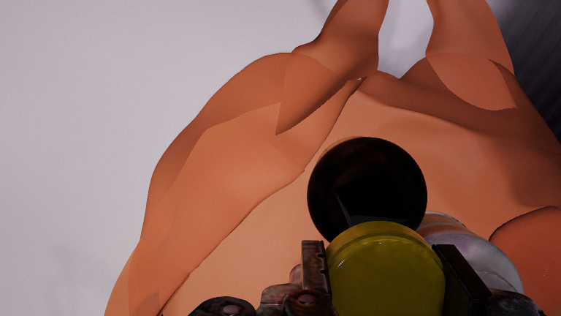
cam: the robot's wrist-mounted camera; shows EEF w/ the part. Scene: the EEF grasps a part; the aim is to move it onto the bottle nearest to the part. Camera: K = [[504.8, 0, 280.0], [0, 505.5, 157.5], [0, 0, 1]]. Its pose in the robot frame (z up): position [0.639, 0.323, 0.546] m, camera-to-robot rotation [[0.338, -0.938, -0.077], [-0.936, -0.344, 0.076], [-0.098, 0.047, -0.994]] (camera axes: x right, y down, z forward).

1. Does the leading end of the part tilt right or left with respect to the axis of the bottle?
left
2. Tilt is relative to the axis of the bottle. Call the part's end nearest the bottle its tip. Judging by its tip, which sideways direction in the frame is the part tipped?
Left
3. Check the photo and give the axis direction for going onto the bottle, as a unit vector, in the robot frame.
[0.00, 0.00, -1.00]
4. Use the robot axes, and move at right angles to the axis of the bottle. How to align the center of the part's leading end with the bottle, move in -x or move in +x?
+x
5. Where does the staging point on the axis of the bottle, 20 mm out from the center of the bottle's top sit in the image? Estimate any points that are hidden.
x=376, y=214
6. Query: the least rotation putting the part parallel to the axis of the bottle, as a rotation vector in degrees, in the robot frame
[-8, 9, 0]
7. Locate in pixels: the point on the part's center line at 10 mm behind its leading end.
x=382, y=292
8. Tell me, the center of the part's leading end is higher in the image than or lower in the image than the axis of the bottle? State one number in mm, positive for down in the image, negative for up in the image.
21.3
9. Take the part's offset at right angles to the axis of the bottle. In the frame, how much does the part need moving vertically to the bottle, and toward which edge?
21.3 mm, toward the top edge
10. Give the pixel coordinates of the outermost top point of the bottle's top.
x=371, y=161
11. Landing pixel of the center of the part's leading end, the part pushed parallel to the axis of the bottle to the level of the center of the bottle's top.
x=372, y=263
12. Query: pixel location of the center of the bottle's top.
x=371, y=205
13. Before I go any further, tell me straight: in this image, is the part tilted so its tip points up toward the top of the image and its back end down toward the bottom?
Yes
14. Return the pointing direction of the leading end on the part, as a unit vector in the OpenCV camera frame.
[0.02, -0.25, 0.97]
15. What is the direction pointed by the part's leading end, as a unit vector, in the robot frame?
[0.16, 0.14, -0.98]
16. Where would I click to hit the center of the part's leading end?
x=377, y=277
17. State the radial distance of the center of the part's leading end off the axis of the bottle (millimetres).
21.3
